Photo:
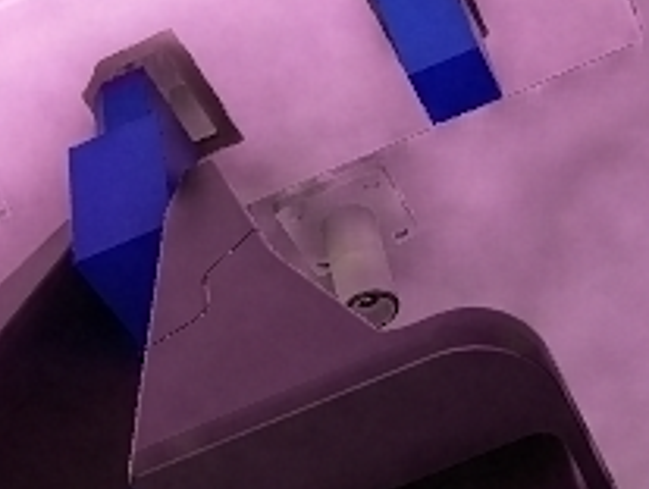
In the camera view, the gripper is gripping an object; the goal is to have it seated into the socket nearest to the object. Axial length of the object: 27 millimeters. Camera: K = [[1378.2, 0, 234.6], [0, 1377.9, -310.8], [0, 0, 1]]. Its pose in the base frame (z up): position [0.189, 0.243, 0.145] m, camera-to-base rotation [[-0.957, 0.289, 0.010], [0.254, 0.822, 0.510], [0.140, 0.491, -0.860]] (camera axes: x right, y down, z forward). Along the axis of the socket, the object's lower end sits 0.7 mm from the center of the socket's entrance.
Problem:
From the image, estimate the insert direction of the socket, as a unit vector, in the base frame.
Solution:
[0.00, 0.00, -1.00]
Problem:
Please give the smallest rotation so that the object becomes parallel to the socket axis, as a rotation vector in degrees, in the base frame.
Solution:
[0, 0, 0]
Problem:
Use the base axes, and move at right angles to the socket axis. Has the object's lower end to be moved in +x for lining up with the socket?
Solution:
No
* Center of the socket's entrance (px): (157, 108)
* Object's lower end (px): (142, 117)
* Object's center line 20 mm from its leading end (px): (156, 246)
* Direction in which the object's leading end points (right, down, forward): [-0.14, -0.49, 0.86]
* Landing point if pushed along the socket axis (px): (141, 113)
